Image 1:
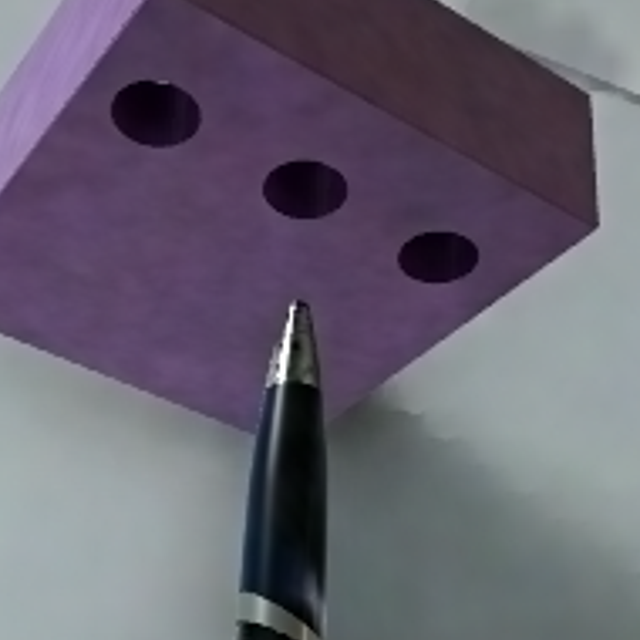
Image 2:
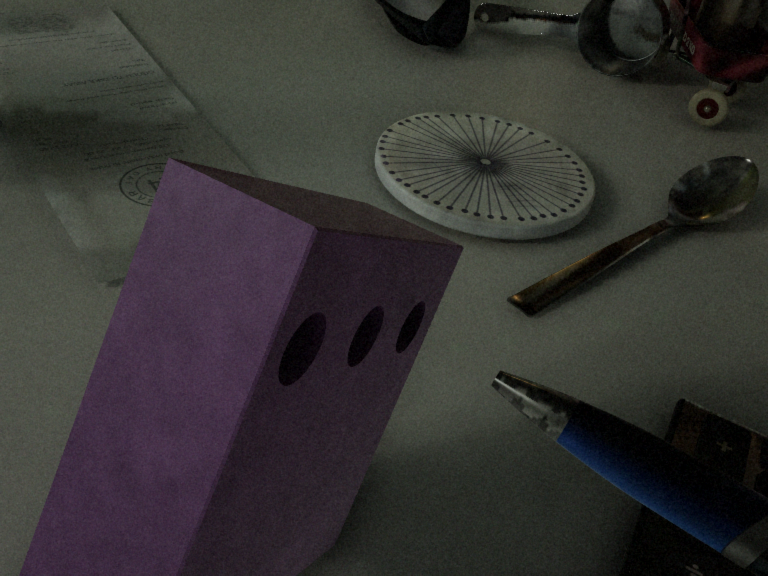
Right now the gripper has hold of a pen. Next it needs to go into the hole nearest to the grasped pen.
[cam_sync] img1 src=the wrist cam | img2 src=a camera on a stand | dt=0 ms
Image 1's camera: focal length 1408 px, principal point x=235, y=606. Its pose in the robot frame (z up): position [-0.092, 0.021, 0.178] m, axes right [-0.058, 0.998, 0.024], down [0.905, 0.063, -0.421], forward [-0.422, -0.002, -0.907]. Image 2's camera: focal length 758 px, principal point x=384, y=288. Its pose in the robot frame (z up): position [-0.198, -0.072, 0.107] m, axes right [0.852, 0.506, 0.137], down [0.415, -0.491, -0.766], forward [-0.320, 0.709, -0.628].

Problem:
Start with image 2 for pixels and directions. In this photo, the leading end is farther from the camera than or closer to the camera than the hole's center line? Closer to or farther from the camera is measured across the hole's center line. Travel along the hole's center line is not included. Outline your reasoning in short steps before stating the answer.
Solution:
Image 2: leading end at x=496, y=378, hole at x=366, y=336
Image 1: leading end at x=298, y=306, hole at x=305, y=190
Let g be the gap along the axis, d the offset away from image 2's camera, and s the offset downward in image 2
s ≈ -4.1 mm
In image 2 it looks 24.2 mm out along the axis: 0.95 g + 0.31 d = 24.2
In image 1 it looks -0.2 mm across the axis (right is positive): 0.68 d - 0.73 s = -0.2
Solving: g = 27.0 mm, d = -4.7 mm
Final answer: closer
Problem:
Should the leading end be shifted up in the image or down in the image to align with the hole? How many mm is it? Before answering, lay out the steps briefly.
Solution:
Leading end at x=496, y=378, hole at x=366, y=336
Gap along the axis ≈ 27.0 mm
Pushed straight in, it lands at x=368, y=314
Its miss has a component of 21.2 px up in the image
Scale that way ≈ 5.16 px/mm
Offset = 21.2 / 5.16 = 4.1 mm
Final answer: 4.1 mm down
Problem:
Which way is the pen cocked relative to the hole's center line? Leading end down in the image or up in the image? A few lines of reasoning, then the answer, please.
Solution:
Leading end at x=496, y=378
30 mm back along its center line: x=650, y=469
If it were straight, that would be at x=657, y=459
The difference has a component of 12.4 px down in the image
At about 5.95 px/mm, that's 12.4 / 5.95 = 2.1 mm
Its back end leans asin(2.1 / 30) = 4° that way, so its leading end points up in the image
Final answer: up
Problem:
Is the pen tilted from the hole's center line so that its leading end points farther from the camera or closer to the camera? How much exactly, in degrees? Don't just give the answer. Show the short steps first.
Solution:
Leading end at x=496, y=378
30 mm back along its center line: x=650, y=469
If it were straight, that would be at x=657, y=459
The difference has a component of 0.9 px farther from the camera
At about 0.48 px/mm, that's 0.9 / 0.48 = 1.9 mm
Its back end leans asin(1.9 / 30) = 4° that way, so its leading end points closer to the camera
Final answer: 4° closer
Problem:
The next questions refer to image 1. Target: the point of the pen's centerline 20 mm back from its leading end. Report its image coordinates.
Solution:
x=291, y=431
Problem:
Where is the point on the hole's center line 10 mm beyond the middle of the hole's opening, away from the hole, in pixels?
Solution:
x=302, y=241
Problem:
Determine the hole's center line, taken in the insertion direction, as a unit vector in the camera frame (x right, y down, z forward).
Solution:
[0.06, -0.90, 0.42]
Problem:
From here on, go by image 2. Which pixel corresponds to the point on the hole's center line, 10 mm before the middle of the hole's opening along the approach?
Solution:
x=409, y=359
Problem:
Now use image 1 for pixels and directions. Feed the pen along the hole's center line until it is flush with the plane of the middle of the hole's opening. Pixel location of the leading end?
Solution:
x=305, y=162
